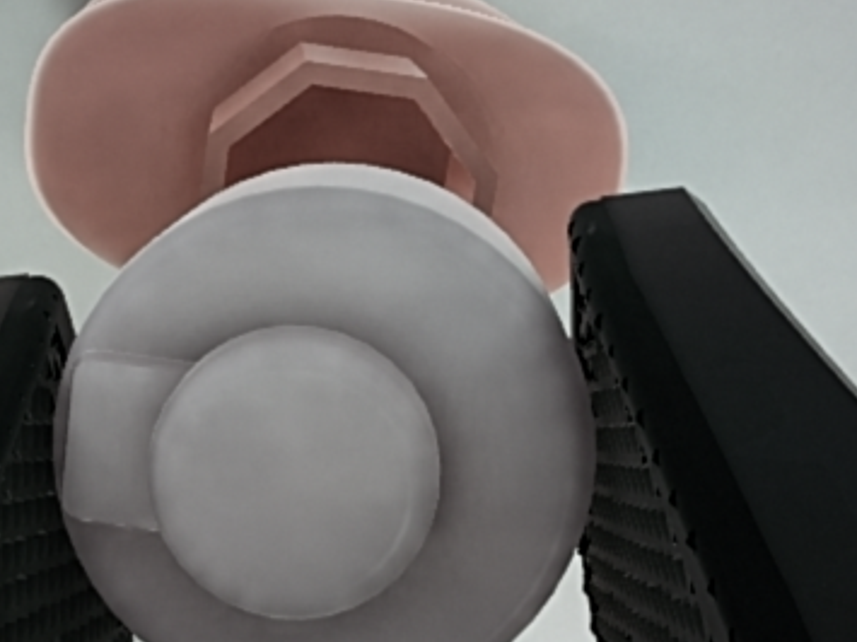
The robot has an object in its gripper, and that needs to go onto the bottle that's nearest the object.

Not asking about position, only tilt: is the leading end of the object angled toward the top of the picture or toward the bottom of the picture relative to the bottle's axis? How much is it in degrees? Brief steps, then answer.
Leading end at [337, 393]
10 mm back along its center line: [325, 439]
If it were straight, that would be at [346, 455]
The difference has a component of 15.4 px toward the top of the picture
At about 19.37 px/mm, that's 15.4 / 19.37 = 0.8 mm
Its rear end leans asin(0.8 / 10) = 5° that way, so its leading end points toward the bottom of the picture
Answer: Down, 5°
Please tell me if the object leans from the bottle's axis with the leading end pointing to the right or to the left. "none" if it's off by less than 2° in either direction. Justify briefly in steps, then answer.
Leading end at [337, 393]
10 mm back along its center line: [325, 439]
If it were straight, that would be at [346, 455]
The difference has a component of 21.3 px to the left
At about 20.53 px/mm, that's 21.3 / 20.53 = 1.0 mm
Its rear end leans asin(1.0 / 10) = 6° that way, so its leading end points to the right
Answer: Right
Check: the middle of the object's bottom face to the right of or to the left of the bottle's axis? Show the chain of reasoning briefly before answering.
Leading end at [337, 393], bottle at [346, 213]
Gap along the axis ≈ 17.5 mm
Pushed straight on, it lands at [324, 312]
Its miss has a component of 21.0 px to the left
Scale that way ≈ 15.33 px/mm
Offset = 21.0 / 15.33 = 1.4 mm
Answer: Left
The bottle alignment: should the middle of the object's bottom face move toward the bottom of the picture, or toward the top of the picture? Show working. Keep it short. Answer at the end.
Leading end at [337, 393], bottle at [346, 213]
Gap along the axis ≈ 17.5 mm
Pushed straight on, it lands at [324, 312]
Its miss has a component of 98.3 px toward the bottom of the picture
Scale that way ≈ 14.98 px/mm
Offset = 98.3 / 14.98 = 6.6 mm
Answer: Up
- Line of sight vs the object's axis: 14°
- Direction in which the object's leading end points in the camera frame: [0.08, -0.20, 0.98]
